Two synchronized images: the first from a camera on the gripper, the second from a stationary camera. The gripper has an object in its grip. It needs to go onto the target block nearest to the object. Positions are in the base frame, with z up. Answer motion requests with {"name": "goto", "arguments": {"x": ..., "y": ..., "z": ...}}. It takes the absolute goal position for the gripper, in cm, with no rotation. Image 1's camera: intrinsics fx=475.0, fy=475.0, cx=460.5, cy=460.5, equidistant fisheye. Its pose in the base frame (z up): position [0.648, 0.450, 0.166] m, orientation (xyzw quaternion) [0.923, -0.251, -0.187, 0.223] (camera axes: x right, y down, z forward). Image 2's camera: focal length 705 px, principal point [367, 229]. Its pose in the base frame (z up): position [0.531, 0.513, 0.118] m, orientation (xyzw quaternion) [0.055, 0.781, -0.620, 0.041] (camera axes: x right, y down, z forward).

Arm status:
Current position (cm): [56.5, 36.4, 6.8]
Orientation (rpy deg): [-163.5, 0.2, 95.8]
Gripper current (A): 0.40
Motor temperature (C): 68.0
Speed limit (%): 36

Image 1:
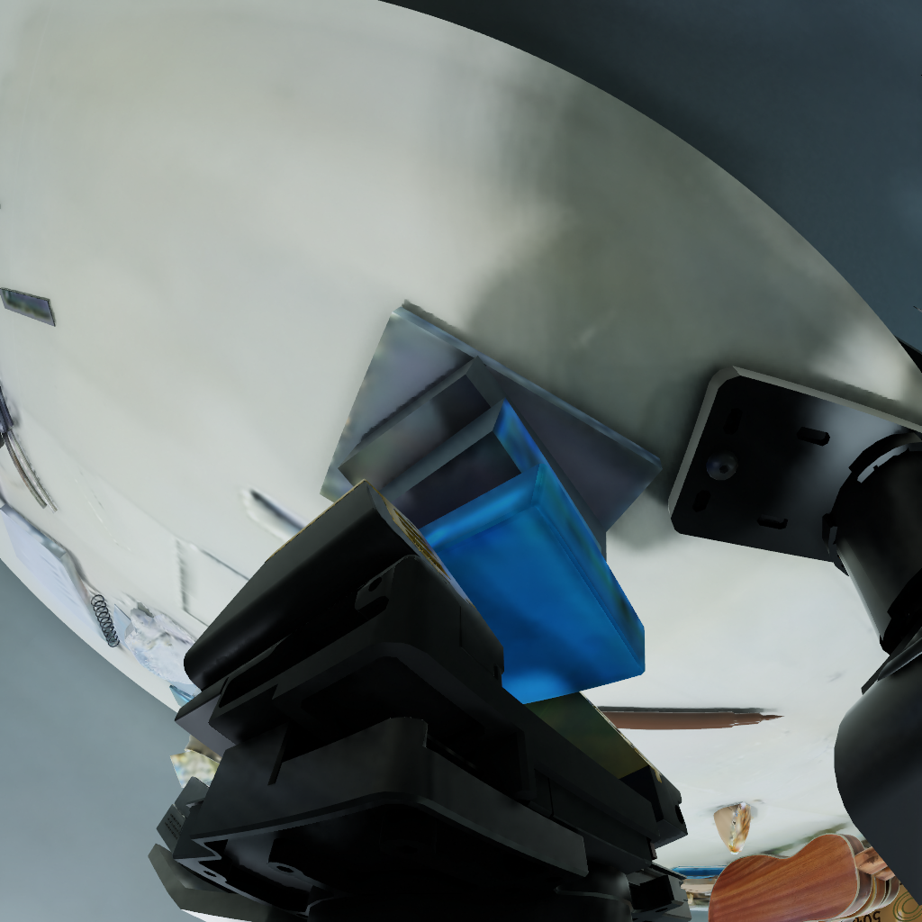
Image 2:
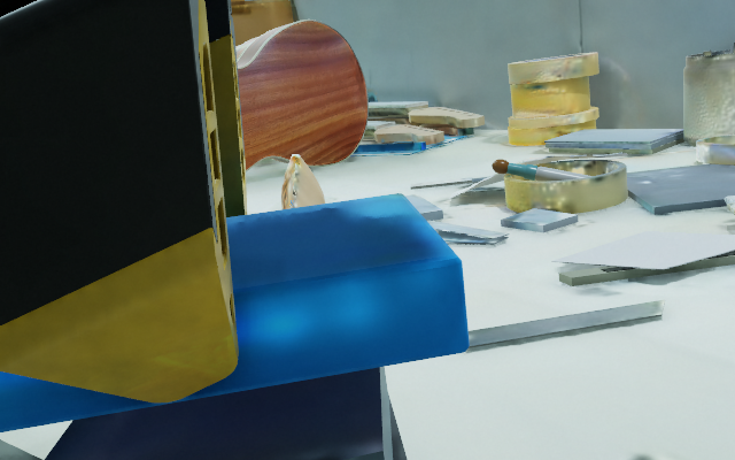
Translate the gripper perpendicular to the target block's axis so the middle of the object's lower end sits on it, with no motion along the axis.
{"name": "goto", "arguments": {"x": 56.4, "y": 37.2, "z": 6.8}}

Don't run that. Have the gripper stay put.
{"name": "goto", "arguments": {"x": 56.5, "y": 36.4, "z": 6.8}}
